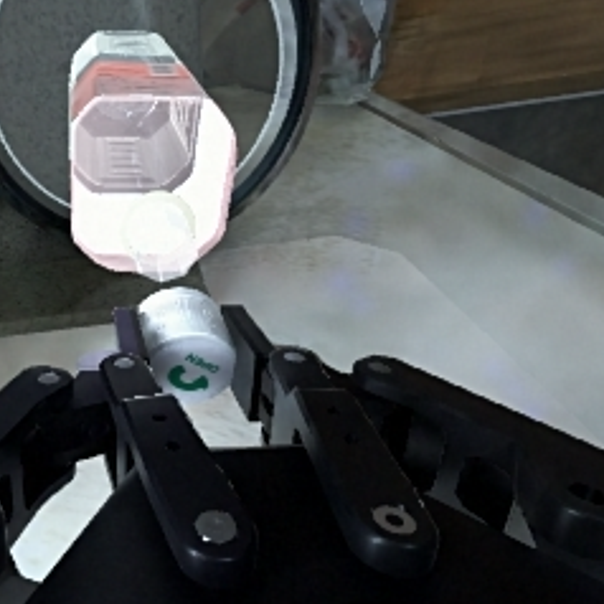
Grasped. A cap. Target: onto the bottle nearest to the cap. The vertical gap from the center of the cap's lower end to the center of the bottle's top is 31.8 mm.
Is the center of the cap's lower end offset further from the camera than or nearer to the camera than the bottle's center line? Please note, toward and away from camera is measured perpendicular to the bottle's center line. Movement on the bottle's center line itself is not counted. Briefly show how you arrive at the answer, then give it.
Leading end at [174, 325], bottle at [165, 254]
Gap along the axis ≈ 31.8 mm
Pushed straight on, it lands at [163, 276]
Its miss has a component of 20.6 px further from the camera
Scale that way ≈ 2.21 px/mm
Offset = 20.6 / 2.21 = 9.3 mm
=> Further
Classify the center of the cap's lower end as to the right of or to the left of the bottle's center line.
Left
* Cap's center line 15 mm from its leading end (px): [182, 354]
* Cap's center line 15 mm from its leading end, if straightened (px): [181, 354]
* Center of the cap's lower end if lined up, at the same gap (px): [177, 301]
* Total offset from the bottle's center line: 9.7 mm
